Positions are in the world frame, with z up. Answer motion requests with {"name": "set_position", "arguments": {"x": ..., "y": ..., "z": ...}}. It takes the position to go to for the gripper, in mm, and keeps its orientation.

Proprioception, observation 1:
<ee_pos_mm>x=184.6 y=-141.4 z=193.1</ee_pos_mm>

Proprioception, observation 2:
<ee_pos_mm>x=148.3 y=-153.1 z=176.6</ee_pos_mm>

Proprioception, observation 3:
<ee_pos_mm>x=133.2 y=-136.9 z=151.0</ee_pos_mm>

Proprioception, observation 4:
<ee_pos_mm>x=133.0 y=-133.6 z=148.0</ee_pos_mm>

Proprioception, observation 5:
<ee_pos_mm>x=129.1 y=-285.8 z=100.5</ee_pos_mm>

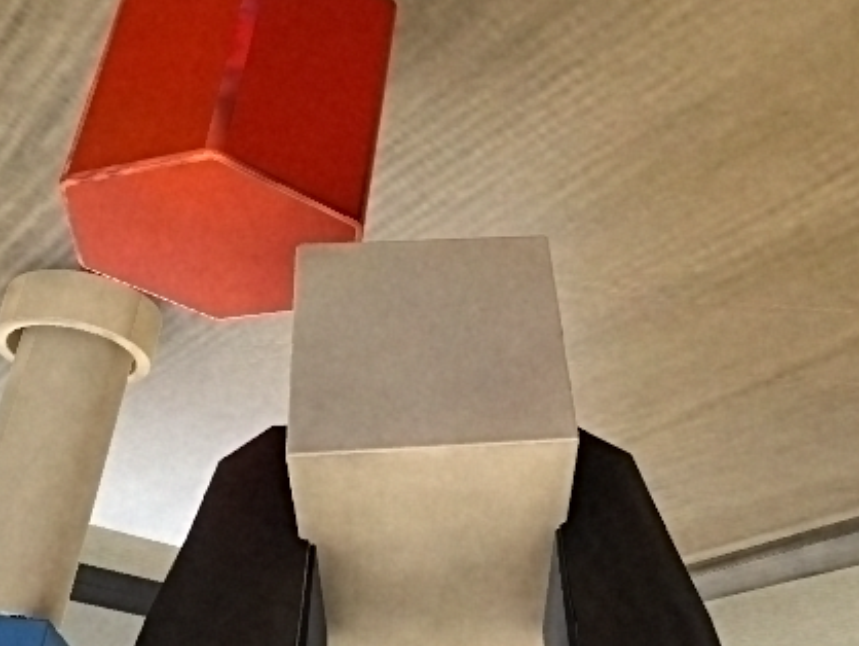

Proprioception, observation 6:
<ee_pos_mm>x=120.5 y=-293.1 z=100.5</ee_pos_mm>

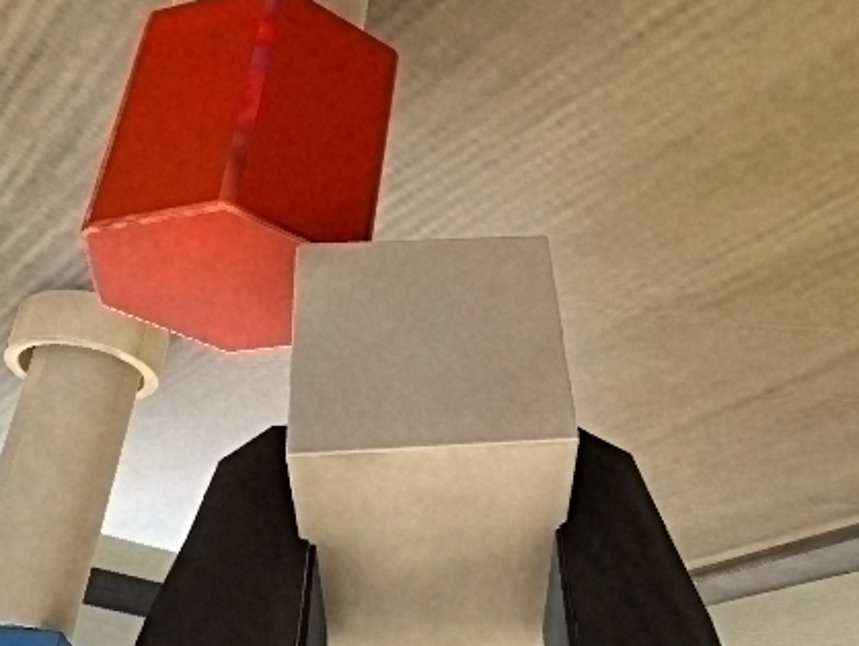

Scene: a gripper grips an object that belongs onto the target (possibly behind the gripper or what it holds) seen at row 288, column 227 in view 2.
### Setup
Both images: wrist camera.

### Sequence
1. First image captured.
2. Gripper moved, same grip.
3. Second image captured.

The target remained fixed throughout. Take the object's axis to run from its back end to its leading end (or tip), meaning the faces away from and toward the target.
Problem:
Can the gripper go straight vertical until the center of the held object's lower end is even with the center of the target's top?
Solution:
{"name": "set_position", "arguments": {"x": 120.5, "y": -293.1, "z": 85.7}}
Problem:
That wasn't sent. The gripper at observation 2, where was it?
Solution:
x=148.3 y=-153.1 z=176.6
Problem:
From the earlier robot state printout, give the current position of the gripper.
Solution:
x=120.5 y=-293.1 z=100.5
